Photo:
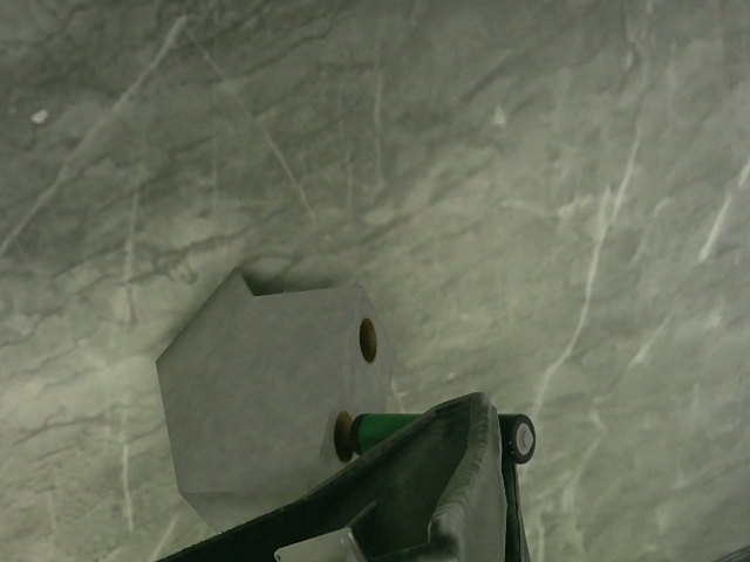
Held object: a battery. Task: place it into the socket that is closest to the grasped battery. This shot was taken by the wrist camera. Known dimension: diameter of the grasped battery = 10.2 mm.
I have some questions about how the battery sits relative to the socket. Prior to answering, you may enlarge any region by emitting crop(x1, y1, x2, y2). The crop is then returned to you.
crop(310, 380, 430, 500)
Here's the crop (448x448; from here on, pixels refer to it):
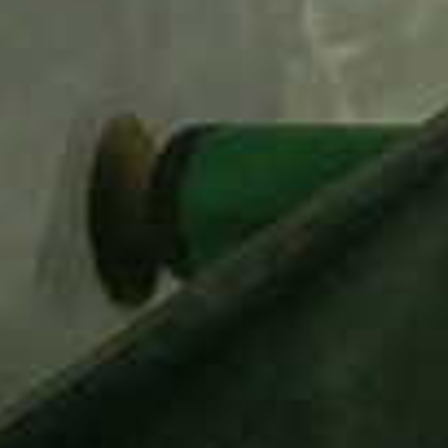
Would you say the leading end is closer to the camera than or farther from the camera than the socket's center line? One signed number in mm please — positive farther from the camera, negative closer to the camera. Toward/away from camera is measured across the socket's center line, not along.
-0.4
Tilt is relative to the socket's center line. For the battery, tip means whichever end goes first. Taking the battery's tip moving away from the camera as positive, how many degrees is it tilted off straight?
17°
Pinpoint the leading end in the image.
x=191, y=205
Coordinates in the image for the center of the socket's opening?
x=128, y=215
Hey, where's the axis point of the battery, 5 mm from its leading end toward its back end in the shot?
x=254, y=206
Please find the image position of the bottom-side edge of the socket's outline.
x=131, y=309
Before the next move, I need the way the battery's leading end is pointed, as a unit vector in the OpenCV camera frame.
[-0.77, 0.09, 0.63]
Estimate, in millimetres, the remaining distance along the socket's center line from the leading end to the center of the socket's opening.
4.5 mm
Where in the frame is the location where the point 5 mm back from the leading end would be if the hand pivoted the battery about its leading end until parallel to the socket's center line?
x=266, y=201
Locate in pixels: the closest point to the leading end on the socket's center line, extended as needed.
x=194, y=212
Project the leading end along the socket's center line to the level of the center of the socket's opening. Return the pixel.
x=125, y=207
